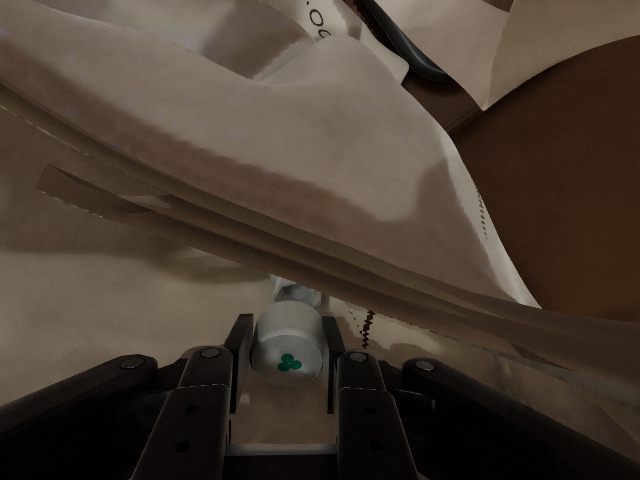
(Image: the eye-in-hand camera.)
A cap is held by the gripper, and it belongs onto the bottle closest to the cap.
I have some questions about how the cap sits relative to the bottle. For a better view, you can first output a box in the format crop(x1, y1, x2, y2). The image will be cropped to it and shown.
crop(210, 270, 360, 420)
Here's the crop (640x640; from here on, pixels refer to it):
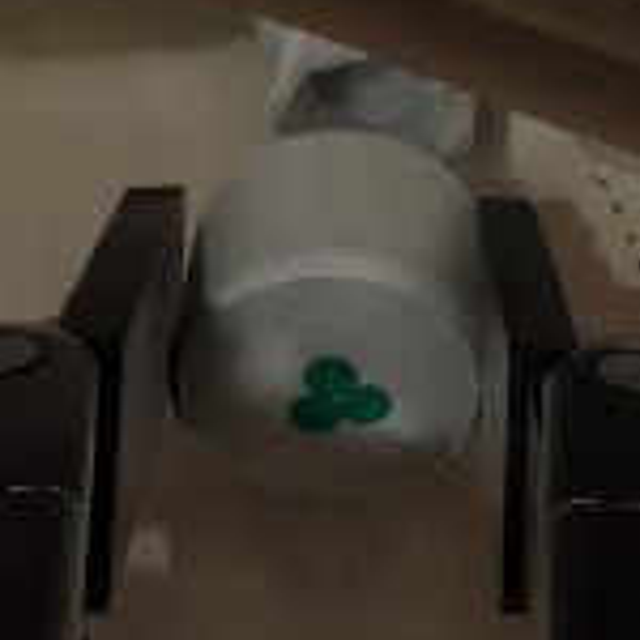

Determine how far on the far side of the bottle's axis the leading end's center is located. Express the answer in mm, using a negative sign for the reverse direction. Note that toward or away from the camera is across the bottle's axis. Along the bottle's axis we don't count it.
0

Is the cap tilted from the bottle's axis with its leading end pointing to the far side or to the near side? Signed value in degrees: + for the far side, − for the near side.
2

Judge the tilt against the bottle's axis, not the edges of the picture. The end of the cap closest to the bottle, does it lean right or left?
It leans left.

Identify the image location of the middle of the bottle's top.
[367, 133]

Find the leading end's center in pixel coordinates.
[341, 247]

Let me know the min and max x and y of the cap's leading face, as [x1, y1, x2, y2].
[197, 130, 484, 354]

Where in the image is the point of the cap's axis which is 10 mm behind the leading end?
[335, 318]

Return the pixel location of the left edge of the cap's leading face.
[196, 231]

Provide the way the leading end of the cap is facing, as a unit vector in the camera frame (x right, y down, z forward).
[-0.03, -0.42, 0.90]

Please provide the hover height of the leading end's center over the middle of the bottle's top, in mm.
19 mm

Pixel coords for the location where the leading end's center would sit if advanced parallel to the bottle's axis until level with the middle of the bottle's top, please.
[362, 131]

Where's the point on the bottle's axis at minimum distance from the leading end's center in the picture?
[347, 250]
